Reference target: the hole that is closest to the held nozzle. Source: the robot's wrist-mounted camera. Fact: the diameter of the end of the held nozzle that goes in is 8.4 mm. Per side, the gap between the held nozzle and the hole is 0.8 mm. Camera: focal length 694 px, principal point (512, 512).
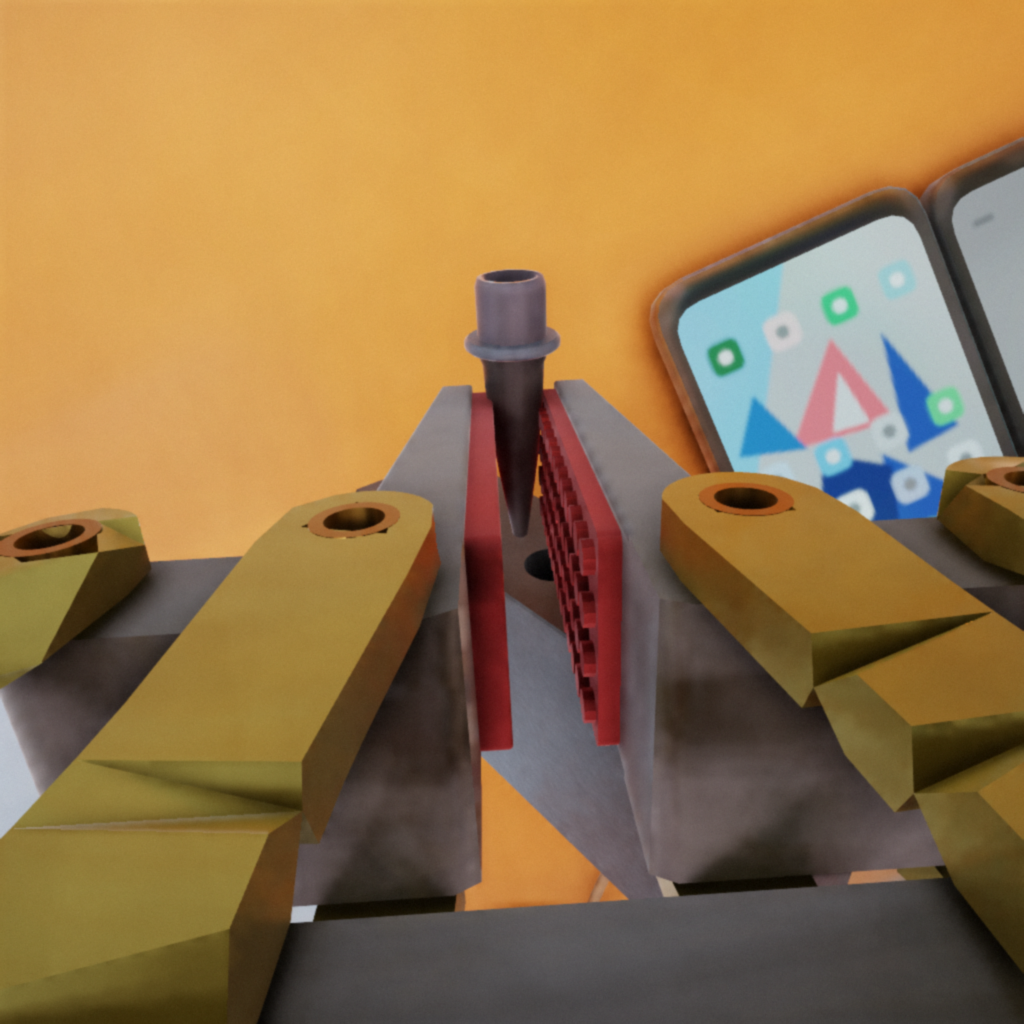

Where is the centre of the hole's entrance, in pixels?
(552, 564)
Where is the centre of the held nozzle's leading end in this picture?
(520, 534)
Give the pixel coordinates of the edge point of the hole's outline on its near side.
(552, 581)
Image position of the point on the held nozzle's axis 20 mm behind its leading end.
(515, 423)
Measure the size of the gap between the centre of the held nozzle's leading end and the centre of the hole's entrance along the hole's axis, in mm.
8.7 mm
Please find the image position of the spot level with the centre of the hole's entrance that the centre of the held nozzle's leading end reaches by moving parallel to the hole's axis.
(521, 577)
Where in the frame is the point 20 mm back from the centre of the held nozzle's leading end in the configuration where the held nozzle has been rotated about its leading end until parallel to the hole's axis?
(517, 423)
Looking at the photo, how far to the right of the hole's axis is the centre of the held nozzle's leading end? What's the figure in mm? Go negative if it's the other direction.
-5.4
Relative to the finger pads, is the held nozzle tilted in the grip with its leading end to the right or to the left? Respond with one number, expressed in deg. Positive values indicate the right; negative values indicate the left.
0
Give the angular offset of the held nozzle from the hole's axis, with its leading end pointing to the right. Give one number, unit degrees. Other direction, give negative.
1
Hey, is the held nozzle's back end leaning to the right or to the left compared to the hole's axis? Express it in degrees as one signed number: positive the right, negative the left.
-1
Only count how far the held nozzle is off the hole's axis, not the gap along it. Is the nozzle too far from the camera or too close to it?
Too close to the camera, by 4.0 mm.
